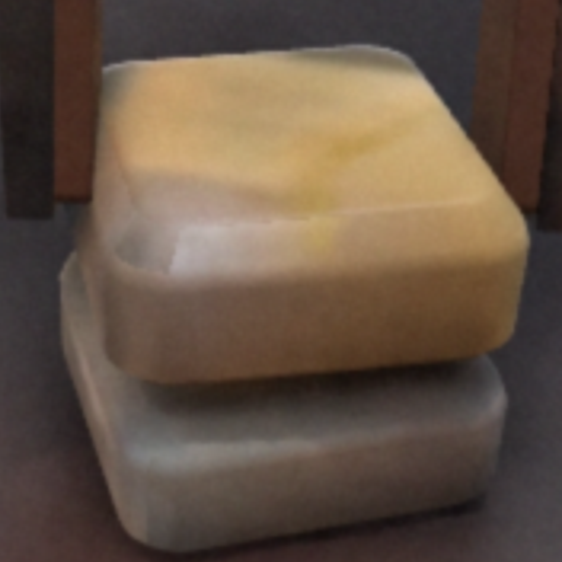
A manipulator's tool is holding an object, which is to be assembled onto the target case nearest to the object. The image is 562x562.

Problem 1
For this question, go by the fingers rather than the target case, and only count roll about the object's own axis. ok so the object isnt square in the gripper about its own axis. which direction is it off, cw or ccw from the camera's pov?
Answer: ccw
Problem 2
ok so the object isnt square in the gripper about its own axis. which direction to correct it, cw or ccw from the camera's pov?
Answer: cw
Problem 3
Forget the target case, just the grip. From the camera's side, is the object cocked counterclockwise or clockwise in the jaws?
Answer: counterclockwise
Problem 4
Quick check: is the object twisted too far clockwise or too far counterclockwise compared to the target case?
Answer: clockwise
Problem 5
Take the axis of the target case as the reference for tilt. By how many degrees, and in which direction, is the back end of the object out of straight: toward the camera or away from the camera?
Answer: 2.6°, away from the camera
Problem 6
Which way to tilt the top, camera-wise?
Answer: Toward the camera.
